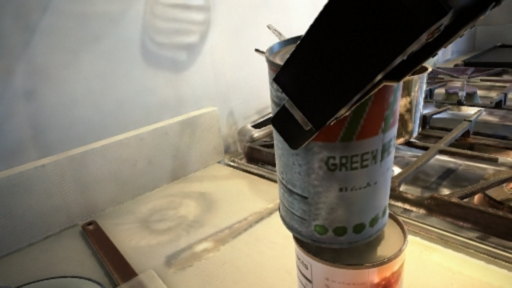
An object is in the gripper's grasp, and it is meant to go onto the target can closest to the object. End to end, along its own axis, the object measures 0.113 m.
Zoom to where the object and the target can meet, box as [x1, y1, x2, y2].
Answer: [210, 8, 490, 288]
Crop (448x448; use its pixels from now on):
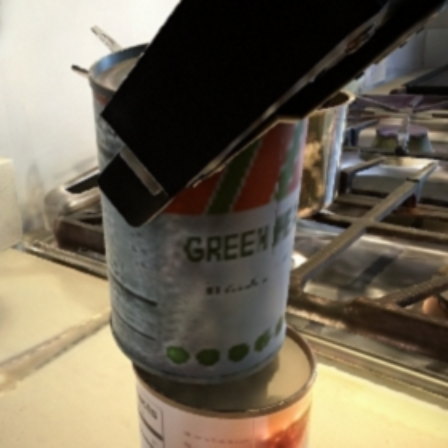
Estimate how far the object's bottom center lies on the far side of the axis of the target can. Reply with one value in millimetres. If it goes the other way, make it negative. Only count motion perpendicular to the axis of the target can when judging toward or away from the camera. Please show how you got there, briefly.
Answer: Bottom at (194, 319), target can at (220, 351)
Gap along the axis ≈ 8.1 mm
Pushed straight on, it lands at (195, 335)
Its miss has a component of 15.8 px further from the camera
Scale that way ≈ 1.32 px/mm
Offset = 15.8 / 1.32 = 12.0 mm
Final answer: 12.0
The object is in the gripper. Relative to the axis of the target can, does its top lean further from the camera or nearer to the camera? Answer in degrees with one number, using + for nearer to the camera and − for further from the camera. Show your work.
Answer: If it were straight, the object would be seen about 58° from end-on
It's seen about 49° from end-on
Its top leans 58 - 49 = 9° nearer to the camera, so its bottom points further from the camera
Final answer: 9
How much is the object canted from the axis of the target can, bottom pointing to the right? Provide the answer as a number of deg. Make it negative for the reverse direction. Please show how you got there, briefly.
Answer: Bottom at (194, 319)
50 mm back along its center line: (196, 222)
If it were straight, that would be at (191, 213)
The difference has a component of 4.9 px to the right
At about 2.55 px/mm, that's 4.9 / 2.55 = 1.9 mm
Its top leans asin(1.9 / 50) = 2° that way, so its bottom points to the left
Final answer: -2
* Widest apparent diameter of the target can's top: 186 px
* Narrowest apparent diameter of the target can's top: 106 px
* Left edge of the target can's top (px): (130, 348)
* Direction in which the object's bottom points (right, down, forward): [0.10, 0.86, 0.50]
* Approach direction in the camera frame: [0.11, 0.93, 0.35]
